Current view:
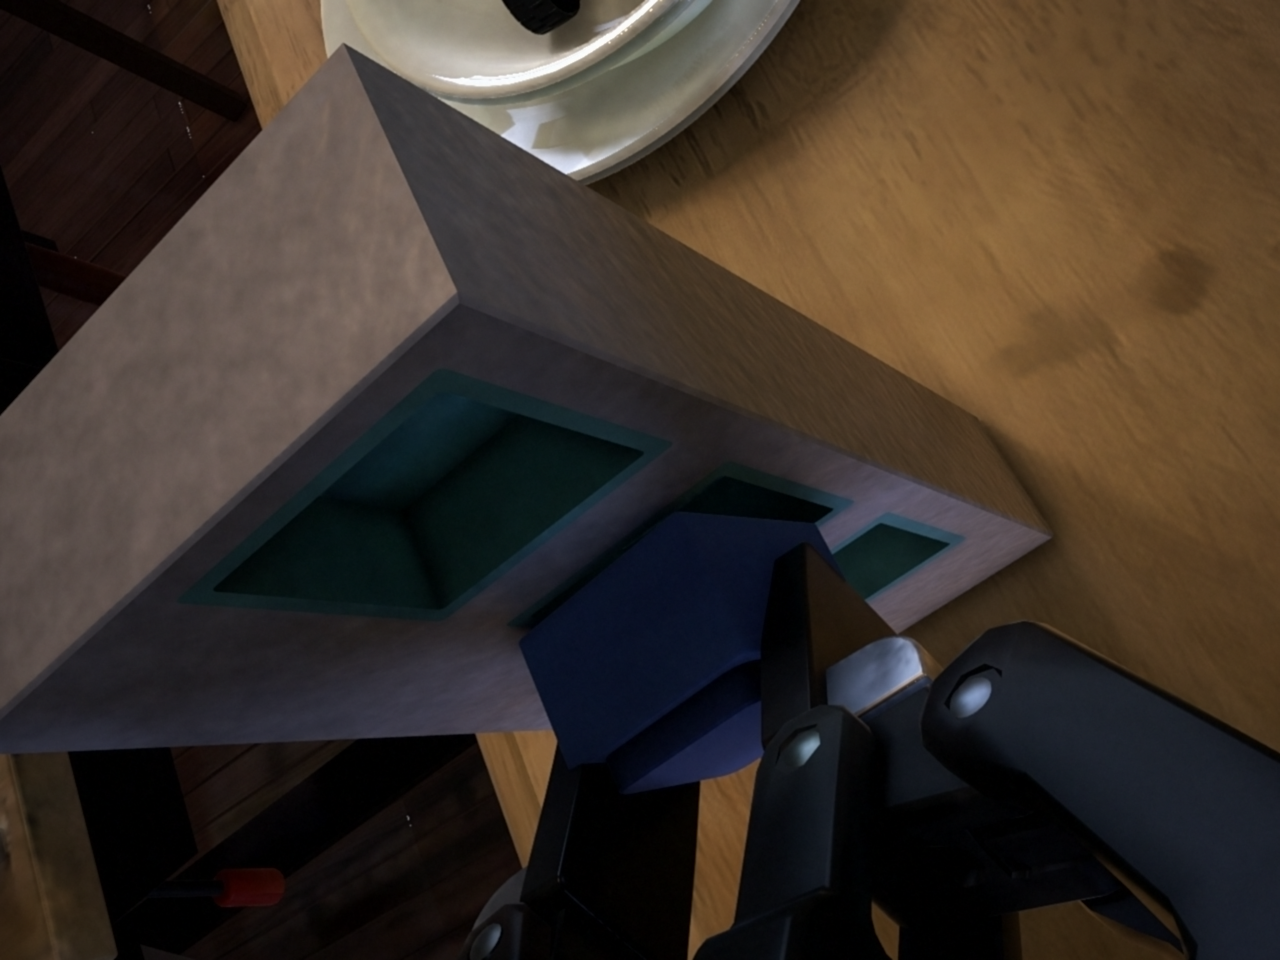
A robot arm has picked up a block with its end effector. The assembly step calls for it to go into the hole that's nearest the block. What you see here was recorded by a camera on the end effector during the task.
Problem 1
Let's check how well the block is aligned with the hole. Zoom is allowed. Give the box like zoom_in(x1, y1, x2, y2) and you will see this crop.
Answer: zoom_in(330, 380, 880, 930)
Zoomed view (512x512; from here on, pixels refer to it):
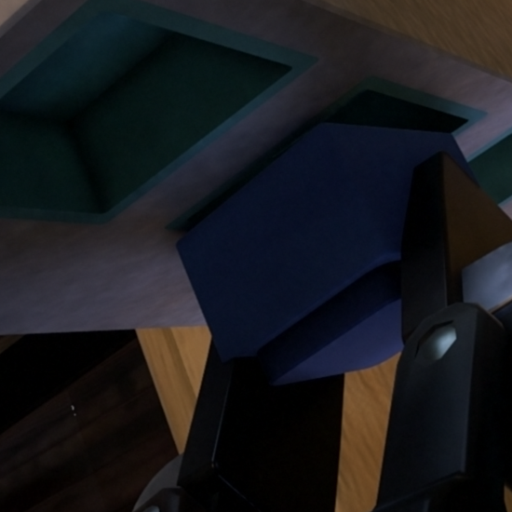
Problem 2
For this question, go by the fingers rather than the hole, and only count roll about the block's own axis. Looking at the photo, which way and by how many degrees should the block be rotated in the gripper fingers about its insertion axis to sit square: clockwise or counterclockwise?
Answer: clockwise, 9°
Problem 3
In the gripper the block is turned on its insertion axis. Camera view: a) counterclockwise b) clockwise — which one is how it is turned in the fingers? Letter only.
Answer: a
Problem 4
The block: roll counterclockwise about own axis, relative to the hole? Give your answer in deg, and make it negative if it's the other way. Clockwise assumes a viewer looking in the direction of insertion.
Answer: 8
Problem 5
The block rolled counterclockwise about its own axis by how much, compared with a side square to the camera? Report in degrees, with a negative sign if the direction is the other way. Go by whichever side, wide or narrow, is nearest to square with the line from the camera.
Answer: 34
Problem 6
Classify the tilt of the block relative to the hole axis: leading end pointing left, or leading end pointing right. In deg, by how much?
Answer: 1 deg right
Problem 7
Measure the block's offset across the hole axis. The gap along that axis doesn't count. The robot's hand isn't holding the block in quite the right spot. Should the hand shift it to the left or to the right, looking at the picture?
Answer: It should shift it to the right.
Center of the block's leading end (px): (316, 186)
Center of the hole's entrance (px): (334, 168)
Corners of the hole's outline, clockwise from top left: (185, 220), (364, 88), (470, 120), (310, 230)
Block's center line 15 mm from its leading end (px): (359, 278)
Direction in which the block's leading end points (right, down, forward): [-0.39, -0.82, 0.41]
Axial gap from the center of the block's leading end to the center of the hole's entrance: 1 mm
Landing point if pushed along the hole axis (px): (311, 178)
